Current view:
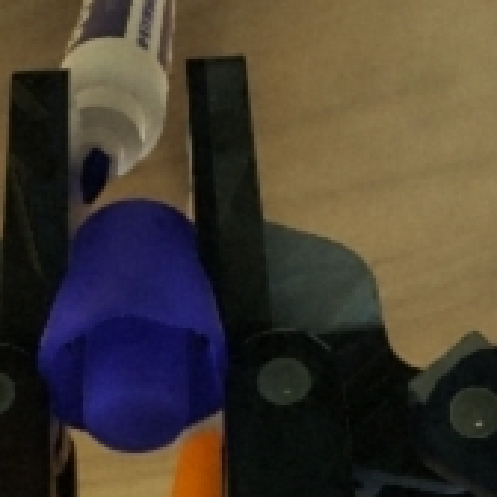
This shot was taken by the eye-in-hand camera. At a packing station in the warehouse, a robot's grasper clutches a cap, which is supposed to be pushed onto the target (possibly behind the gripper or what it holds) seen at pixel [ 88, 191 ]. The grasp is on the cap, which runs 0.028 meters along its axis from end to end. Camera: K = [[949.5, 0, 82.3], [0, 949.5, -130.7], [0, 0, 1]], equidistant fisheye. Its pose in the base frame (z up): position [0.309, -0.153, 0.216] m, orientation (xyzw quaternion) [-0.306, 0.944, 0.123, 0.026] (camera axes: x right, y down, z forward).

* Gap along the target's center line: 11 mm
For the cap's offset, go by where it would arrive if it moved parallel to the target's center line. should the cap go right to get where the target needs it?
no
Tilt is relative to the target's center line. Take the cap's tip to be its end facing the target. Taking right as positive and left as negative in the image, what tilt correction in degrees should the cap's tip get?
3.9°
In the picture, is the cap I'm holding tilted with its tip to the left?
Yes
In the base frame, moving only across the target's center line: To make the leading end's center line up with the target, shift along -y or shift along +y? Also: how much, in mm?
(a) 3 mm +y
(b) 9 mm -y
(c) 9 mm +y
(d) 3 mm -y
a
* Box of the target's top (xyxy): [67, 172, 109, 209]
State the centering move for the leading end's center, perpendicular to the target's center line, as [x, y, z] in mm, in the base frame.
[6.7, 3.0, 0.0]
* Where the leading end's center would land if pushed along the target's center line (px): (144, 203)
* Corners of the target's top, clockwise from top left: (88, 172), (109, 186), (88, 209), (67, 195)
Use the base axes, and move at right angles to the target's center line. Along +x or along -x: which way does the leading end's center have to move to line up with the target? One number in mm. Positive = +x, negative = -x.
7
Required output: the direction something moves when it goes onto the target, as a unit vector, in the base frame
[0.00, 0.00, -1.00]
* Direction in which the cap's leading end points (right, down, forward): [0.06, -0.21, 0.98]
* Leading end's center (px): (137, 252)
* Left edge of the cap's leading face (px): (71, 244)
